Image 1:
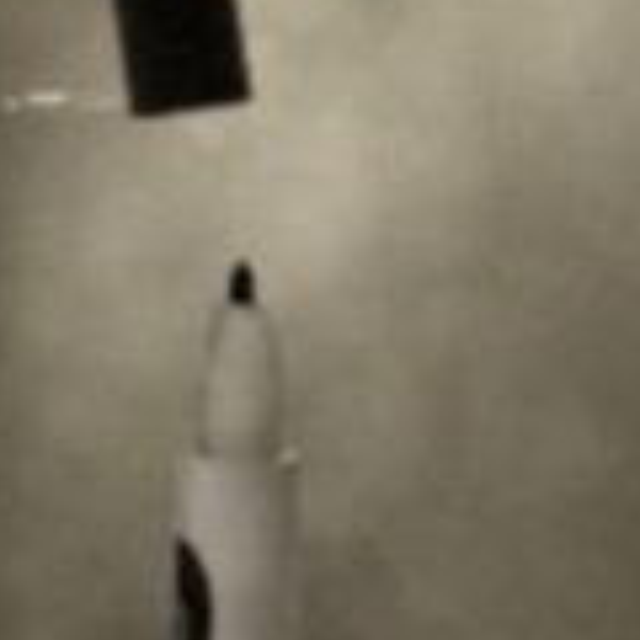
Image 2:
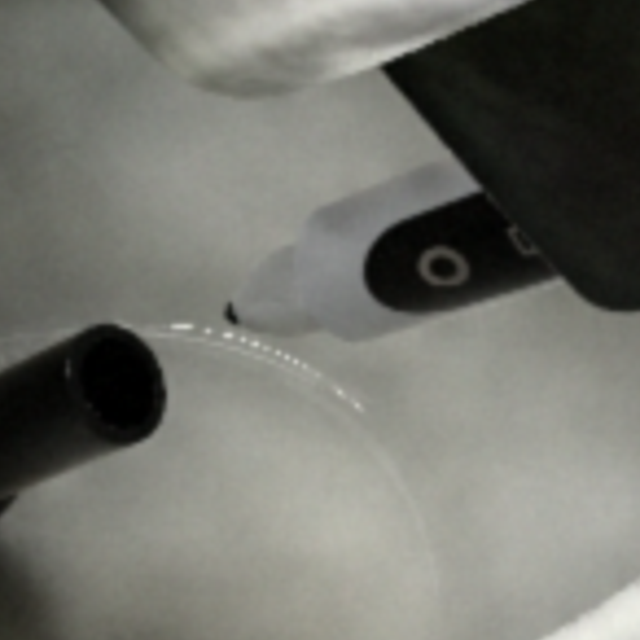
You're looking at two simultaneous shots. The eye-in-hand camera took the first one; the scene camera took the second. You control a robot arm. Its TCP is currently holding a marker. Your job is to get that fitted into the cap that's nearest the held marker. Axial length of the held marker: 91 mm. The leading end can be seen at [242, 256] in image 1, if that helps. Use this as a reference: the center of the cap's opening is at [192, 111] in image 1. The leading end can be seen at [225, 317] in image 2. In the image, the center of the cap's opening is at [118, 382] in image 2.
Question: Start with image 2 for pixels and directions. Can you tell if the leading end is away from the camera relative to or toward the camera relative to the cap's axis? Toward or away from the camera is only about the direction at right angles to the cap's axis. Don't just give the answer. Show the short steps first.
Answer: Image 2: leading end at [225, 317], cap at [118, 382]
Image 1: leading end at [242, 256], cap at [192, 111]
Let g be the gap along the axis, d the offset away from image 2's camera, and s the offset downward in image 2
s ≈ -1.2 mm
In image 2 it looks 9.4 mm out along the axis: 0.66 g + 0.75 d = 9.4
In image 1 it looks 12.1 mm out along the axis: 1.0 g + 0.01 d + 0.01 s = 12.1
Solving: g = 12.1 mm, d = 1.9 mm
Answer: away

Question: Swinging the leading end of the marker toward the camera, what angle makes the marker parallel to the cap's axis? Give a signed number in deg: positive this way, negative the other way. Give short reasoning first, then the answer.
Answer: Leading end at [225, 317]
30 mm back along its center line: [486, 223]
If it were straight, that would be at [522, 179]
The difference has a component of 45.3 px toward the camera
At about 8.79 px/mm, that's 45.3 / 8.79 = 5.2 mm
Its tail end leans asin(5.2 / 30) = 10° that way, so its leading end points away from the camera
Answer: 10

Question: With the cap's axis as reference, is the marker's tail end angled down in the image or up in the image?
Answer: down
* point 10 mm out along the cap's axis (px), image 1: [211, 235]
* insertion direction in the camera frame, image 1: [-0.16, -0.97, -0.17]
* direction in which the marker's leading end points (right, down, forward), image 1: [0.01, -0.99, -0.12]
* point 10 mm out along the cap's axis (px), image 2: [198, 346]
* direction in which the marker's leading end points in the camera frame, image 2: [-0.58, 0.27, 0.76]
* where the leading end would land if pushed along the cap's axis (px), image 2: [128, 362]
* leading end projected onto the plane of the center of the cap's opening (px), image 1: [219, 107]

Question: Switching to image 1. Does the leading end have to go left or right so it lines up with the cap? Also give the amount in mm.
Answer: left, 2.2 mm

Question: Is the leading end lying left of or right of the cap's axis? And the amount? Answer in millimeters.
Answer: right, 2.2 mm
